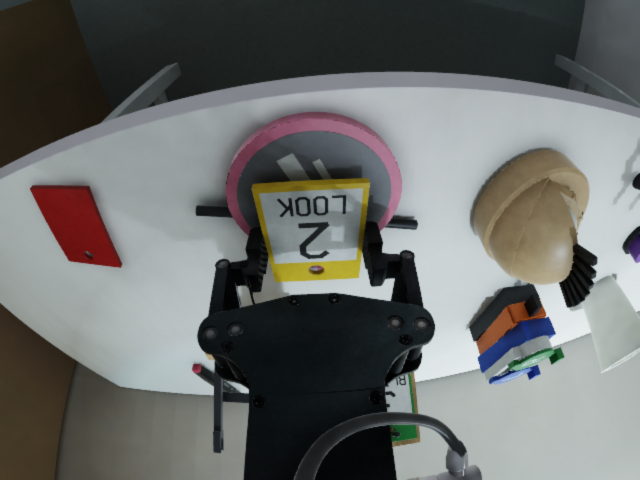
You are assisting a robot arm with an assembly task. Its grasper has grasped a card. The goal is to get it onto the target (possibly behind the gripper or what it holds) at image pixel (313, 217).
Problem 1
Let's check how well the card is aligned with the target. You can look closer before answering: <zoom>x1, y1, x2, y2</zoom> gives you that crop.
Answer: <zoom>120, 20, 460, 360</zoom>
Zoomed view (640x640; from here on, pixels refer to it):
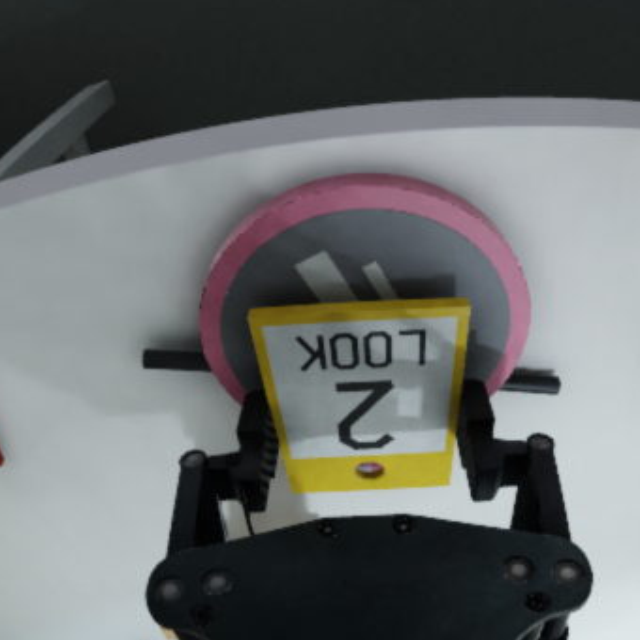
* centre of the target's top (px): [364, 371]
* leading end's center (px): [365, 406]
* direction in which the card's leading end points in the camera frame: [-0.04, -0.75, 0.66]
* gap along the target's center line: 8.4 mm
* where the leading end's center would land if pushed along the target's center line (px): [364, 385]

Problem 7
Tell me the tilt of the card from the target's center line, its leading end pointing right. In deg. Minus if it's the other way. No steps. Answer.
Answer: 1

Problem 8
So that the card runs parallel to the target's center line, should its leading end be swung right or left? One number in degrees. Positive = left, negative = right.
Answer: 1

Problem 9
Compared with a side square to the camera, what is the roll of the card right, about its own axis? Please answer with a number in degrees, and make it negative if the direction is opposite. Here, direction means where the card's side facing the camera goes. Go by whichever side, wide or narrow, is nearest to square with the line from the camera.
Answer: -1

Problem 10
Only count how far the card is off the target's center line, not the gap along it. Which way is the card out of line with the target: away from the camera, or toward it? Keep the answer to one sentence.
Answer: It is out of line away from the camera.

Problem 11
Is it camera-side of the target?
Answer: No.
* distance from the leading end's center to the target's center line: 6.1 mm
